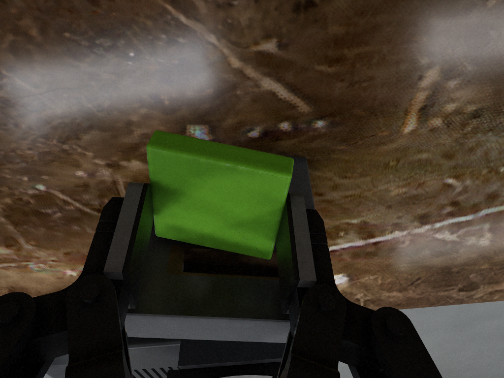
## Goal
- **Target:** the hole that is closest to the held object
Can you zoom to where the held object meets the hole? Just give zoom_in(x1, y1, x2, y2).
zoom_in(50, 68, 360, 378)
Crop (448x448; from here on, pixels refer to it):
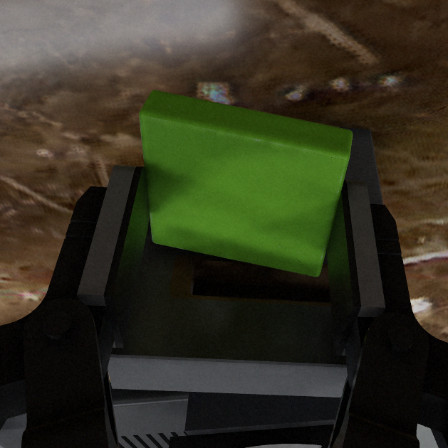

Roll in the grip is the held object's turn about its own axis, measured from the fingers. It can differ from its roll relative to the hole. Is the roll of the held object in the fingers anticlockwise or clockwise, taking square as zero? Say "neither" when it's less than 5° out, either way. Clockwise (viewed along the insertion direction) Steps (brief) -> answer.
Across its leading end, its midline runs from [156, 231] to [321, 265]
Square in the fingers, that would run from [153, 243] to [321, 252]
So it's rolled about 10° clockwise
Final answer: clockwise

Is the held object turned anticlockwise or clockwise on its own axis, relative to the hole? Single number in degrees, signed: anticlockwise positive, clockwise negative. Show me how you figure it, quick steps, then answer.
Across its leading end, its midline runs from [156, 231] to [321, 265]
Matched to the hole, that would run from [153, 243] to [321, 253]
So it's rolled about 10° clockwise
Final answer: -10

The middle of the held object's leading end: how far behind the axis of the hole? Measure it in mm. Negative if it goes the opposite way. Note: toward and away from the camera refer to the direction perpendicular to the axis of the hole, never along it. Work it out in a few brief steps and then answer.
Leading end at [238, 248], hole at [279, 281]
Gap along the axis ≈ 7.4 mm
Pushed straight in, it lands at [237, 263]
Its miss has a component of 12.7 px away from the viewer
Scale that way ≈ 2.84 px/mm
Offset = 12.7 / 2.84 = 4.5 mm
Final answer: 4.5

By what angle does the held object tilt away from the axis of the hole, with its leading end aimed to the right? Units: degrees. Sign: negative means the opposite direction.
0

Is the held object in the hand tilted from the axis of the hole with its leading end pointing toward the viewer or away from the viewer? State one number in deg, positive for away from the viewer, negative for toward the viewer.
1

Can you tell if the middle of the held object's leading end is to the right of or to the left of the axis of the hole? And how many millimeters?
13.1 mm left

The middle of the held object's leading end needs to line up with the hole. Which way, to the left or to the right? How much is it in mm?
13.1 mm right
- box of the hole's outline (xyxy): [189, 259, 366, 304]
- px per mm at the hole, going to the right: 3.4
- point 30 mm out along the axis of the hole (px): [292, 216]
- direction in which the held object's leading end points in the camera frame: [-0.12, 0.69, 0.72]
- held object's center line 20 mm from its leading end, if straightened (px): [243, 202]
